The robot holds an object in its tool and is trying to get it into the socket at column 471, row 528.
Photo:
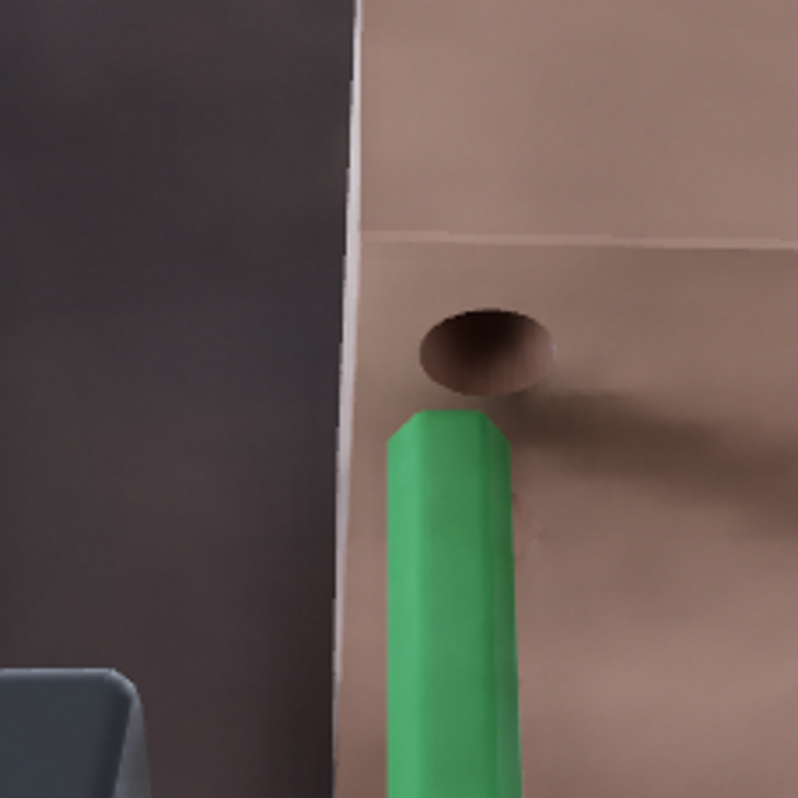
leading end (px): (448,438)
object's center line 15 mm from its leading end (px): (452,647)
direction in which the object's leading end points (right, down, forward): [-0.02, -0.69, 0.72]
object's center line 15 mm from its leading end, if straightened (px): (452,643)
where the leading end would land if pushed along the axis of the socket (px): (447,391)
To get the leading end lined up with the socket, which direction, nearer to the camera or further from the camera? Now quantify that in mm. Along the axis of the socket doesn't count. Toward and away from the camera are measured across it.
15 mm further
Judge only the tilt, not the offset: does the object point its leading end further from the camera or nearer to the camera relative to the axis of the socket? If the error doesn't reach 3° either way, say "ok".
ok
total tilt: 1°
